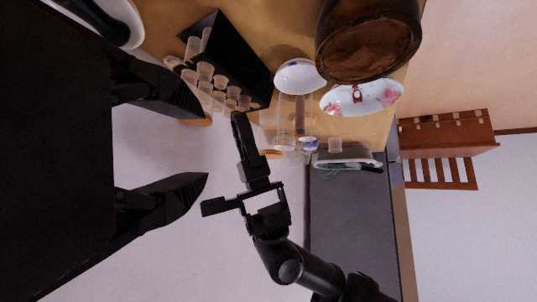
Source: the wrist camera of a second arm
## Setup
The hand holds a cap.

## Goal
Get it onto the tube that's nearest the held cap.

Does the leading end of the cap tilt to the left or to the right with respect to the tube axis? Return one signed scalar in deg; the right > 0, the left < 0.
-3

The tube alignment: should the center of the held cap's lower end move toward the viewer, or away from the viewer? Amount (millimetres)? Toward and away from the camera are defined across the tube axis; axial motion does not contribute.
Hard to tell from this view: probably between 18 mm toward and 4 mm away. I'd look again from closer, or from another side.

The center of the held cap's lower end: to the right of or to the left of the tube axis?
left

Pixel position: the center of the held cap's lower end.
[237, 113]

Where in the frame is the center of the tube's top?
[243, 108]

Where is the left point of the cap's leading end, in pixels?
[230, 112]

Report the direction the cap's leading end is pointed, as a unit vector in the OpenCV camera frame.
[0.00, -0.98, 0.20]

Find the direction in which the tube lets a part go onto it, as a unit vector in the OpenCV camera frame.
[0.05, -0.97, 0.23]

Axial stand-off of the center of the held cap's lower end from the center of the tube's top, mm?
Unclear at this size: roughly 0 to 21 mm. A closer look would help.

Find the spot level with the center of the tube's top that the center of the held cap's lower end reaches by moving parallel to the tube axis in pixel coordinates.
[237, 108]
